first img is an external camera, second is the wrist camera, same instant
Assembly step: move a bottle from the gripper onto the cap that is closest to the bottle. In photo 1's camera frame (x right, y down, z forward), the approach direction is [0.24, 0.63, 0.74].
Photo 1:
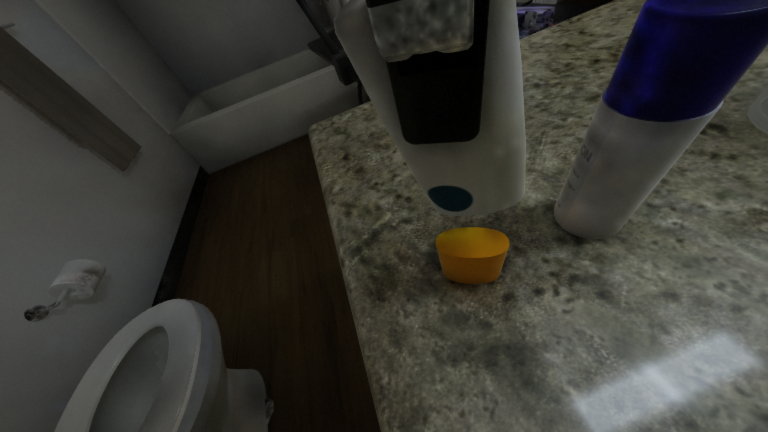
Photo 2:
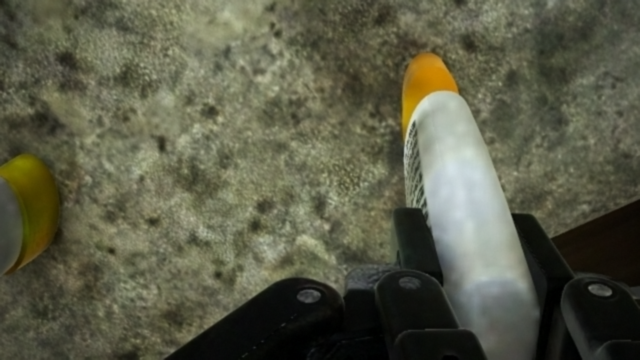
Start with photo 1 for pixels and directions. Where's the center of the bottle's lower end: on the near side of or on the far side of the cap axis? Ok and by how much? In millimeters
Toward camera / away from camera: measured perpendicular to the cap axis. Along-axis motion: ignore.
1 mm to the far side
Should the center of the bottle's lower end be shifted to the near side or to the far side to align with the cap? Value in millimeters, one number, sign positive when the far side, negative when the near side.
-1
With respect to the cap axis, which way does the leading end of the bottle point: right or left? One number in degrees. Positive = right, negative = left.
12
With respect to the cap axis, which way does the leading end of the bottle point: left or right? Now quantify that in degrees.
12° right
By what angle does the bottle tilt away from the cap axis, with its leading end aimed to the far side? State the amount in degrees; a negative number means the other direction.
4
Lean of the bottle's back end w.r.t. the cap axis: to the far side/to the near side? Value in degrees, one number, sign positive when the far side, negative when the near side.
-4
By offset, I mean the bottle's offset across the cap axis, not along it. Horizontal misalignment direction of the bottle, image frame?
right
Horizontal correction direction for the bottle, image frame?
left
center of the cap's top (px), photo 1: [471, 241]
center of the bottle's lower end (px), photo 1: [475, 196]
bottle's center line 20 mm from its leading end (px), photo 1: [465, 165]
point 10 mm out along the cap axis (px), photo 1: [471, 231]
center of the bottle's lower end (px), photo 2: [437, 148]
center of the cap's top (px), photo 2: [431, 120]
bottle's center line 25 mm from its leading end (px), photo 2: [448, 195]
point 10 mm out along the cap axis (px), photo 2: [433, 129]
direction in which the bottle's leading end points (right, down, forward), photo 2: [0.03, -0.55, 0.84]
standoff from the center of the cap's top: 36 mm
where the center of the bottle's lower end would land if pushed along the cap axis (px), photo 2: [430, 116]
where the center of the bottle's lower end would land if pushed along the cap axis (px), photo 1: [473, 241]
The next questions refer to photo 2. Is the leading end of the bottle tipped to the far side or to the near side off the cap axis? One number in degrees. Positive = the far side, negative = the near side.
-13
